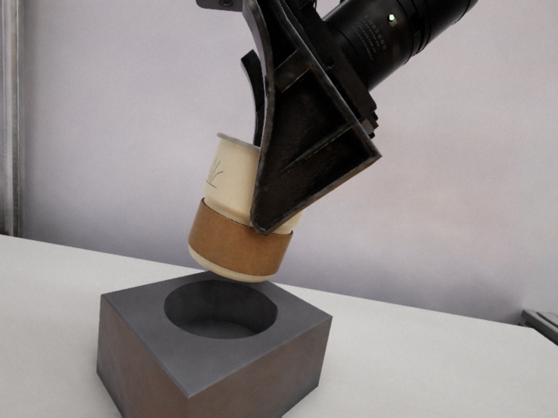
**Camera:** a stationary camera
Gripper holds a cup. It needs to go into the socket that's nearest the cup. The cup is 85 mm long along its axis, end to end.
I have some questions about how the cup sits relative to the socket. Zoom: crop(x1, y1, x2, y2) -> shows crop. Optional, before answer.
crop(90, 178, 330, 418)
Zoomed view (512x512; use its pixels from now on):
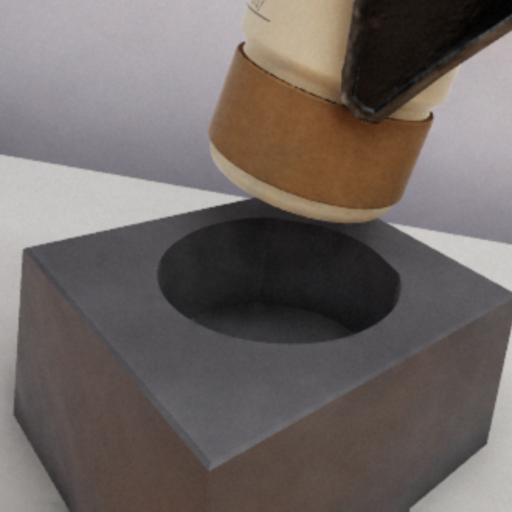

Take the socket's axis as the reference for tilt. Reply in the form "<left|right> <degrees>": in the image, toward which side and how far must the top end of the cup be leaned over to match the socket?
left 12

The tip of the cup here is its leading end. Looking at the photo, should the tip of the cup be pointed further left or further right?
It should be pointed further right.

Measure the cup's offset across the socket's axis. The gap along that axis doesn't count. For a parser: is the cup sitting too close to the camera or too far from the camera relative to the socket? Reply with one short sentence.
It is too far from the camera.

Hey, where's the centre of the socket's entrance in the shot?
(284, 269)

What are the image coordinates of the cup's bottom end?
(300, 179)

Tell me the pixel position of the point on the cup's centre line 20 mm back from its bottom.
(320, 126)

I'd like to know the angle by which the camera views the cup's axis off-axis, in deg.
69

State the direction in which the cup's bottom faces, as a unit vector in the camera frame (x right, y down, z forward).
[-0.36, 0.92, 0.14]

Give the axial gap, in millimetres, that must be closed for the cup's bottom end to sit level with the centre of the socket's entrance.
17 mm

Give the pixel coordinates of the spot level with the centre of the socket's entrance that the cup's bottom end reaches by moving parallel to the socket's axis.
(293, 225)

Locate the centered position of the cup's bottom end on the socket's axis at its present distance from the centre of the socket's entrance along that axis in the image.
(291, 217)

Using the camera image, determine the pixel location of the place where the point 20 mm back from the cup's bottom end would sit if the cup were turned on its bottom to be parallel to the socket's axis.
(307, 123)
